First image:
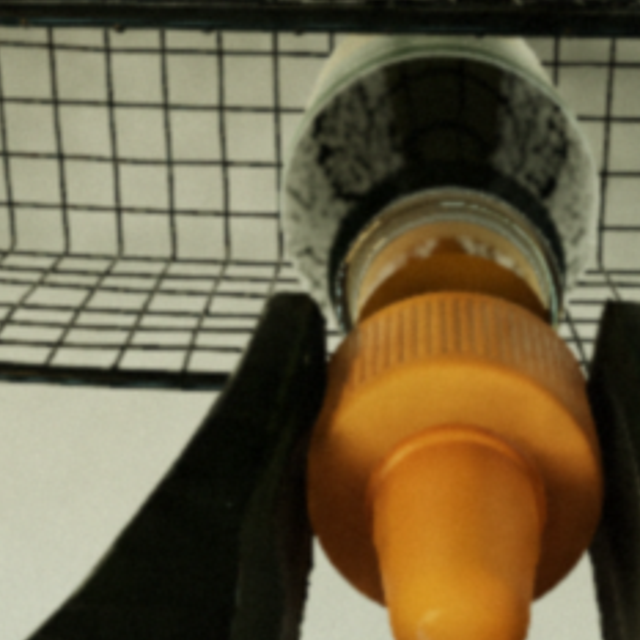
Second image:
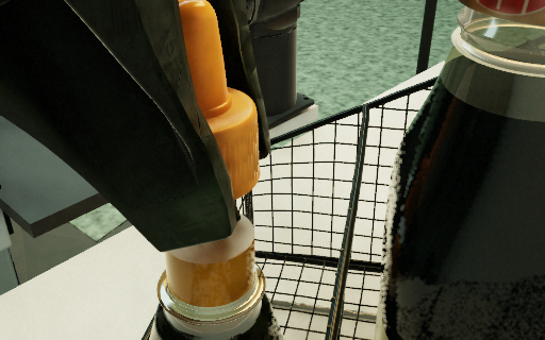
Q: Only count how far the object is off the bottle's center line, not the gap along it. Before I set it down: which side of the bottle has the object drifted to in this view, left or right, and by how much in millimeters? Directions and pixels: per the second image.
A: Left, 1 millimeter

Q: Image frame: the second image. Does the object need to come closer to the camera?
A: Yes.

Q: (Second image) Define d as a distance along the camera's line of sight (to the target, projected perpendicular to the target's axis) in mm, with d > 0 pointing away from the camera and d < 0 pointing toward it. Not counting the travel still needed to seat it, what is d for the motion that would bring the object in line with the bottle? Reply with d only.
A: -1

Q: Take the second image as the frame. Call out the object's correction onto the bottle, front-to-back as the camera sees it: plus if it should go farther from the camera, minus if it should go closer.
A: -1 mm
